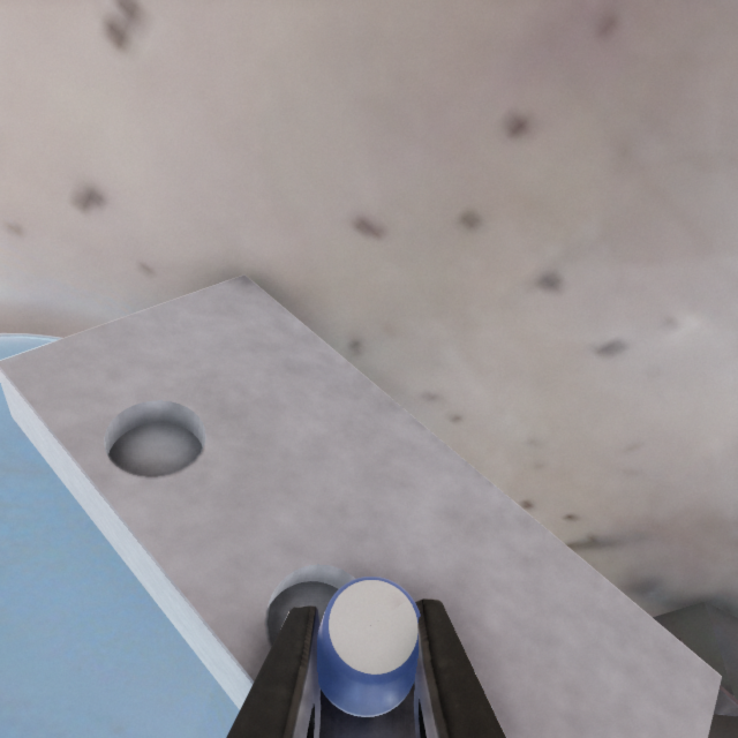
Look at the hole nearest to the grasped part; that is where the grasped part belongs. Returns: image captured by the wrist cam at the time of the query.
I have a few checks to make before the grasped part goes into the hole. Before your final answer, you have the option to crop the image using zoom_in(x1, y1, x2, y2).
zoom_in(230, 418, 550, 738)
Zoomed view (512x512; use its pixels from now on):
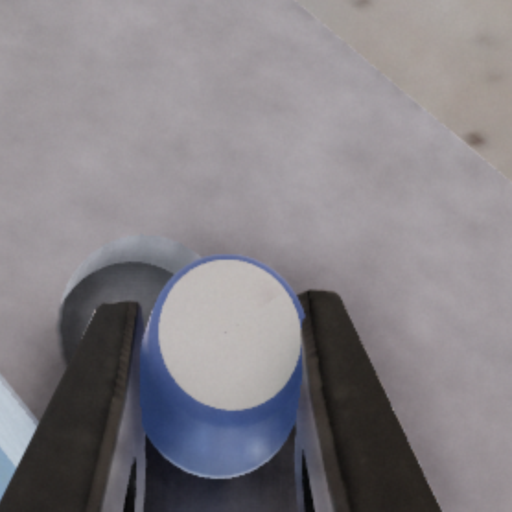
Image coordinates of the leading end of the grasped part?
(217, 380)
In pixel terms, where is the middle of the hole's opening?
(148, 322)
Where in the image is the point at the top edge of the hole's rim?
(153, 235)
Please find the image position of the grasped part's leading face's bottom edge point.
(216, 479)
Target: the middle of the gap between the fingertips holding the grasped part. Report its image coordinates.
(218, 326)
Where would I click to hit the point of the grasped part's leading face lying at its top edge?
(217, 294)
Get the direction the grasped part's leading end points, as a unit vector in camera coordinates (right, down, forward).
[-0.09, 0.72, 0.69]
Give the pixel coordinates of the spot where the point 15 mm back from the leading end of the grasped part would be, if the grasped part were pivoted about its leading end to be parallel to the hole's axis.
(254, 335)
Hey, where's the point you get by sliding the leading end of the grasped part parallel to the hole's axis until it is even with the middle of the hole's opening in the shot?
(198, 403)
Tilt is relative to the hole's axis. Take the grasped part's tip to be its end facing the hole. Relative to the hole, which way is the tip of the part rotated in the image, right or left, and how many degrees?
Right, 10 degrees
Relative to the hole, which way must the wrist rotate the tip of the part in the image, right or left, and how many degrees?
Left, 10 degrees
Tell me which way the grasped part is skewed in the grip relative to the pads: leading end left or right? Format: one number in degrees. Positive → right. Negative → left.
-6
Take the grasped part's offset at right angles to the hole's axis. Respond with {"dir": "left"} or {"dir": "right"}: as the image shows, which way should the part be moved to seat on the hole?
{"dir": "left"}
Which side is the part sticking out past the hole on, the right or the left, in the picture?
right
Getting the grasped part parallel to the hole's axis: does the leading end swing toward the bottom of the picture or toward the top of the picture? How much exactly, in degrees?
up, 1 degree
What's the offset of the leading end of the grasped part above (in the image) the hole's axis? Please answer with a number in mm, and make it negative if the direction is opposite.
-9.0
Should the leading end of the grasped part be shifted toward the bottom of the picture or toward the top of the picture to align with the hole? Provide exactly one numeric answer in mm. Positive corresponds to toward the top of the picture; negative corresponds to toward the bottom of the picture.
+9.0
